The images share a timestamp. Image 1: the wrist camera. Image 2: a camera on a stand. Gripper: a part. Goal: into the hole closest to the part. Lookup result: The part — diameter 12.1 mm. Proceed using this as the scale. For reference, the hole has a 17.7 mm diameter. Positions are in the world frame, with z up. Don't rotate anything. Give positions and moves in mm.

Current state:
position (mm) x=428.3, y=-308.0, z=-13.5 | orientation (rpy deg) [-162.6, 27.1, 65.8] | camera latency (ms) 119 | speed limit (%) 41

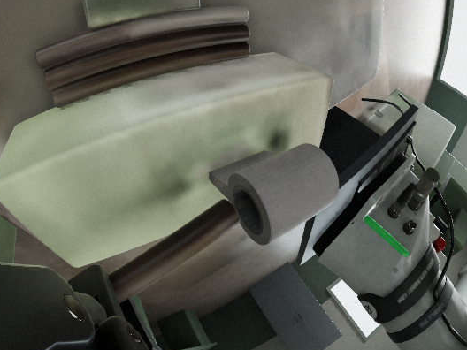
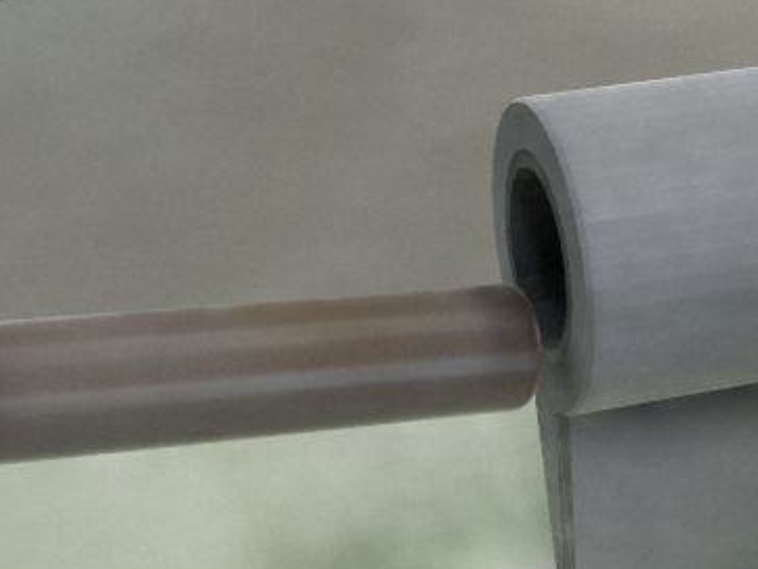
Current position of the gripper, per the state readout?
x=428.3, y=-308.0, z=-13.5

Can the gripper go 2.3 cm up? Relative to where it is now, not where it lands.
x=0.0, y=0.0, z=23.0
